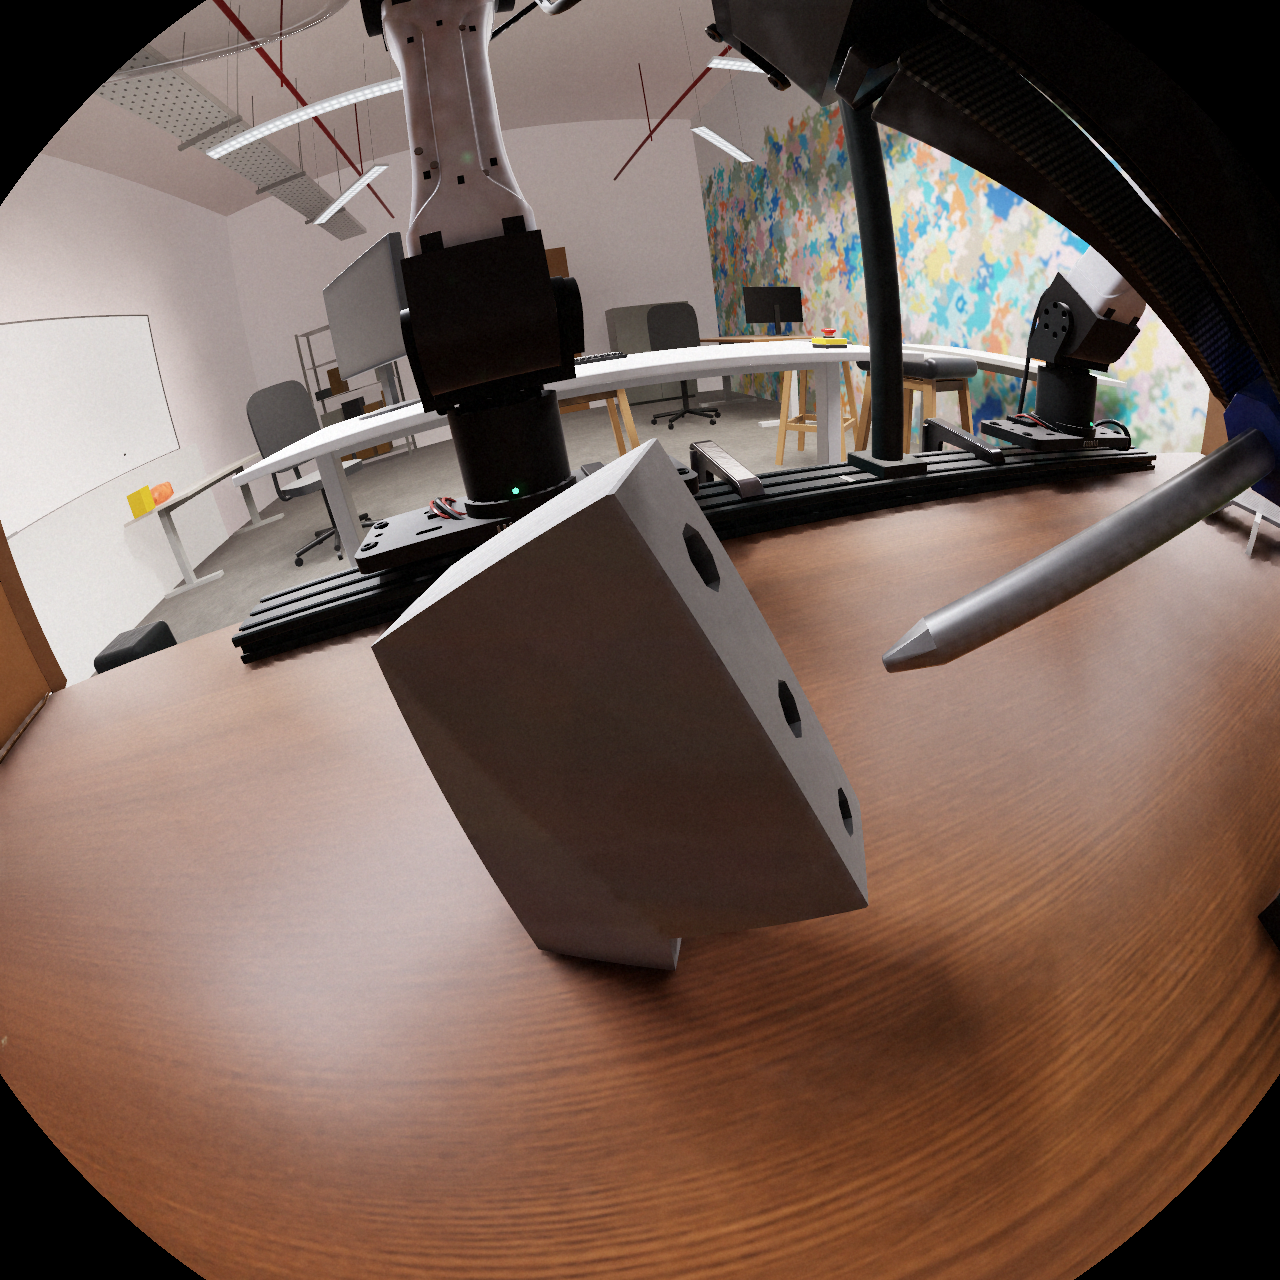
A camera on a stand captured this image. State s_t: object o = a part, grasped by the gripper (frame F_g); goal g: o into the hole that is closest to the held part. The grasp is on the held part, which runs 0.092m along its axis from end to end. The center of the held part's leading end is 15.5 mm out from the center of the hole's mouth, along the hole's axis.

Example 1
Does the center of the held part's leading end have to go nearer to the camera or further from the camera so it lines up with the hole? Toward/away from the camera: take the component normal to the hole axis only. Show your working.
Leading end at x=884, y=665, hole at x=790, y=708
Gap along the axis ≈ 15.5 mm
Pushed straight in, it lands at x=781, y=702
Its miss has a component of 6.8 px nearer to the camera
Scale that way ≈ 1.68 px/mm
Offset = 6.8 / 1.68 = 4.0 mm
So: further
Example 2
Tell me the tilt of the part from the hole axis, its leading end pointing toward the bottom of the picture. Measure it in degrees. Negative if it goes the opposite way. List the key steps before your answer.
Leading end at x=884, y=665
50 mm back along its center line: x=1183, y=501
If it were straight, that would be at x=1186, y=534
The difference has a component of 30.0 px toward the top of the picture
At about 7.48 px/mm, that's 30.0 / 7.48 = 4.0 mm
Its tail end leans asin(4.0 / 50) = 5° that way, so its leading end points toward the bottom of the picture
So: 5
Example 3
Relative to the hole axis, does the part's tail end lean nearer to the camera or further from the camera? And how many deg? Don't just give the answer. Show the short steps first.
Leading end at x=884, y=665
50 mm back along its center line: x=1183, y=501
If it were straight, that would be at x=1186, y=534
The difference has a component of 11.2 px nearer to the camera
At about 3.43 px/mm, that's 11.2 / 3.43 = 3.3 mm
Its tail end leans asin(3.3 / 50) = 4° that way, so its leading end points further from the camera
So: 4° nearer
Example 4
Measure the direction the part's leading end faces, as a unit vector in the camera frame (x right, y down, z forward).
[-0.76, 0.43, 0.48]
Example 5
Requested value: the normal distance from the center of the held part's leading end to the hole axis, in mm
4.2
